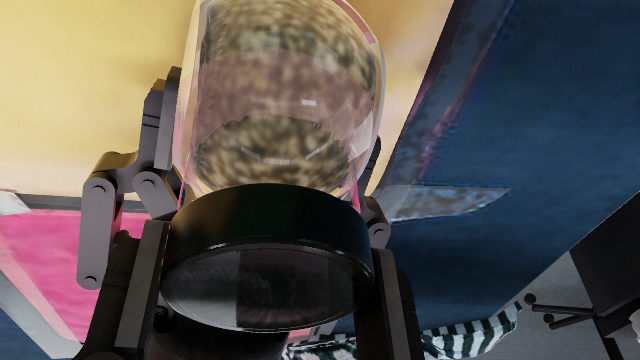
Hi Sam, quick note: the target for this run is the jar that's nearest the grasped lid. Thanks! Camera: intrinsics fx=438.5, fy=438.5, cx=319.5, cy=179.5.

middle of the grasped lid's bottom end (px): [270, 243]
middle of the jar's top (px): [271, 193]
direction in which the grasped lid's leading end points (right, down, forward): [-0.05, -0.78, 0.63]
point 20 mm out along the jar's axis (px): [269, 243]
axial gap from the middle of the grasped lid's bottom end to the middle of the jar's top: 18 mm
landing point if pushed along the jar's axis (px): [272, 198]
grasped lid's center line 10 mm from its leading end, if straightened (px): [269, 270]
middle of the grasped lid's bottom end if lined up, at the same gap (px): [269, 238]
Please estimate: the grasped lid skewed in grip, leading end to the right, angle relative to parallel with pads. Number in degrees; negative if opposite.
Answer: 0
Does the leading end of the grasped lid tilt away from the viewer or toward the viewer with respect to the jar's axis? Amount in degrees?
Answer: 1 degree away
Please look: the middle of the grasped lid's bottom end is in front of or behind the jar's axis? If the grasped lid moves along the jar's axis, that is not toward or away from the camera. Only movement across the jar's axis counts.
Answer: behind
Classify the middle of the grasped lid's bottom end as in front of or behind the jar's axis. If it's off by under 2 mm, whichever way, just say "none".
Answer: behind
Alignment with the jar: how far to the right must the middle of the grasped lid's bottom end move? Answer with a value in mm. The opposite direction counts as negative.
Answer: 0
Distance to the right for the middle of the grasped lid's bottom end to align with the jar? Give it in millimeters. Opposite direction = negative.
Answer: 0
